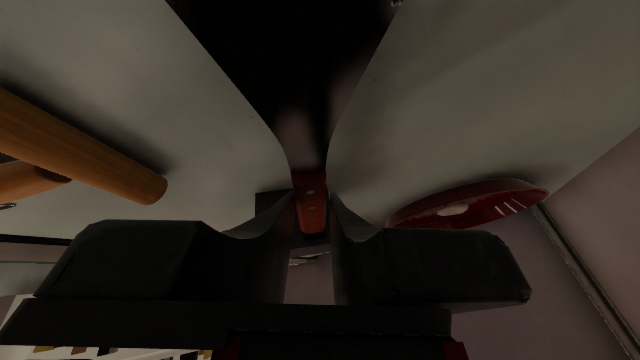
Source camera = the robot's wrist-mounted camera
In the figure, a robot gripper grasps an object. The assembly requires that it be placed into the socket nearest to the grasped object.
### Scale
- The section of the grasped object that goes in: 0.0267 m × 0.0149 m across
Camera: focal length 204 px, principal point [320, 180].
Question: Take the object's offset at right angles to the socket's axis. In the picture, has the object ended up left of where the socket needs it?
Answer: Yes
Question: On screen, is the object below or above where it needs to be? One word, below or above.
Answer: above
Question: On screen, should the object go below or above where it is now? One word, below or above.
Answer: below
